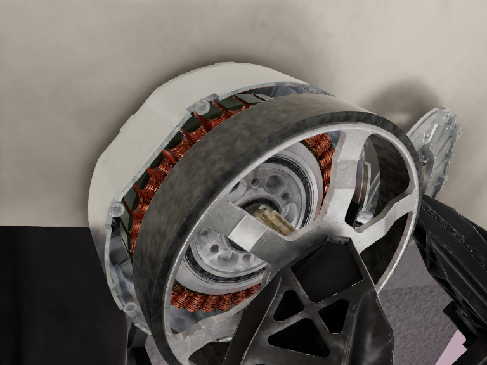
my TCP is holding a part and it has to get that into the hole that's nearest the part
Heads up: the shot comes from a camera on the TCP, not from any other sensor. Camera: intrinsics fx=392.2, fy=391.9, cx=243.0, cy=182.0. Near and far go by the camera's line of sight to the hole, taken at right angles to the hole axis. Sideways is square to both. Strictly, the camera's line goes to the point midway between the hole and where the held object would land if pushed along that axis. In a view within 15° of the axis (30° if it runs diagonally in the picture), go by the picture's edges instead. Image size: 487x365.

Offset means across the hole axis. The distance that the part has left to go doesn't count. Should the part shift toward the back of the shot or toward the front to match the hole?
Toward the back

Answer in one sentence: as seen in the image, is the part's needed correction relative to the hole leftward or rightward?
Its needed correction is leftward.

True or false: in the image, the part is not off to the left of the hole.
True

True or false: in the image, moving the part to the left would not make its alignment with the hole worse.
True
